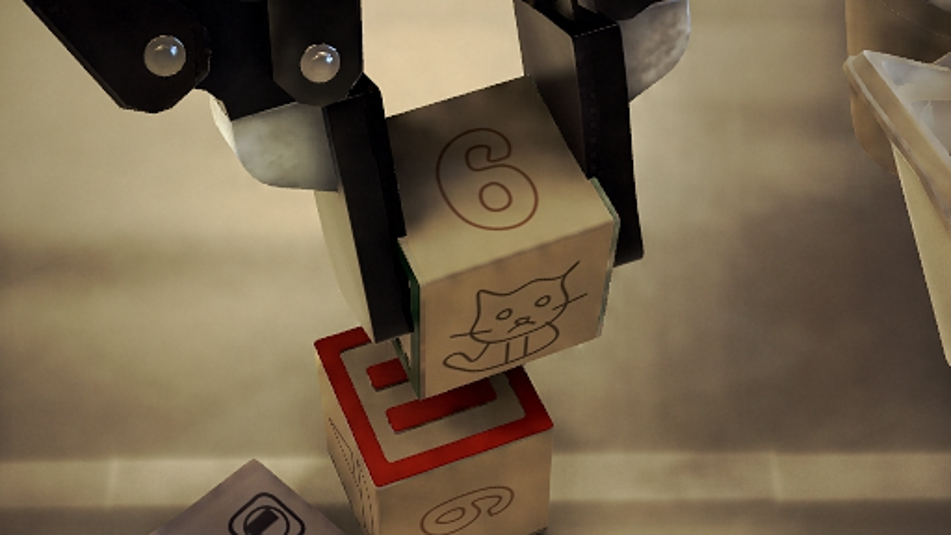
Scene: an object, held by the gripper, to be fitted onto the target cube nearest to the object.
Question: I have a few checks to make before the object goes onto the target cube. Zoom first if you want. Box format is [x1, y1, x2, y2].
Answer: [180, 15, 700, 535]
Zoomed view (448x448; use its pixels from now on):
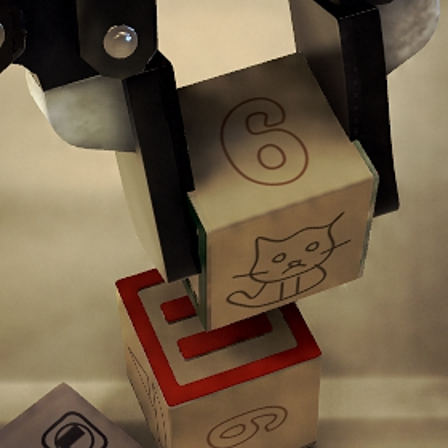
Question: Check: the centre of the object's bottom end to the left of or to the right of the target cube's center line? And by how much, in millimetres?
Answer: Right, 6.9 mm
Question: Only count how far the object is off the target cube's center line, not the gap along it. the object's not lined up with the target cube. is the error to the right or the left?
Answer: to the right
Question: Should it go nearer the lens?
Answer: Yes
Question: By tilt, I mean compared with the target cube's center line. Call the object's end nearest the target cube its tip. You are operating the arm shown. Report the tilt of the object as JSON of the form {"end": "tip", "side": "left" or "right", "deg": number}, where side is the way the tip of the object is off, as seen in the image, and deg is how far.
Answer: {"end": "tip", "side": "left", "deg": 2}
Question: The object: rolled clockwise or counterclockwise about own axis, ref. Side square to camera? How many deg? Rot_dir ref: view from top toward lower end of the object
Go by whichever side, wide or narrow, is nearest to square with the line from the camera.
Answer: Counterclockwise, 25°
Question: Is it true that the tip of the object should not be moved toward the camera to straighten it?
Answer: No
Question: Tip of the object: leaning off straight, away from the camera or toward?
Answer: Away
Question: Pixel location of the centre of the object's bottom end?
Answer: (252, 241)
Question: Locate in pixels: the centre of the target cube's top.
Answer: (216, 316)
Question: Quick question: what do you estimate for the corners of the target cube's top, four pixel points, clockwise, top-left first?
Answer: (112, 279), (259, 232), (324, 354), (168, 408)
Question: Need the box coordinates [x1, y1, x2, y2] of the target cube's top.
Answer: [112, 232, 324, 408]
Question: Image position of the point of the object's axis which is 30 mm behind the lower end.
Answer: (257, 136)
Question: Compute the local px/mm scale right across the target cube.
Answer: 5.6
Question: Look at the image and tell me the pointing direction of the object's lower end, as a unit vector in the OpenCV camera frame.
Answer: [-0.03, 0.58, 0.81]
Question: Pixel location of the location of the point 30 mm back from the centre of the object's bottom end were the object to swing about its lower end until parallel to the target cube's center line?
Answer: (250, 126)
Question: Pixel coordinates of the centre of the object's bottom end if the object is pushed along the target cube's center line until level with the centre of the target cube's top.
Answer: (252, 271)
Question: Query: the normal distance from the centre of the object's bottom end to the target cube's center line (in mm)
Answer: 12.1 mm
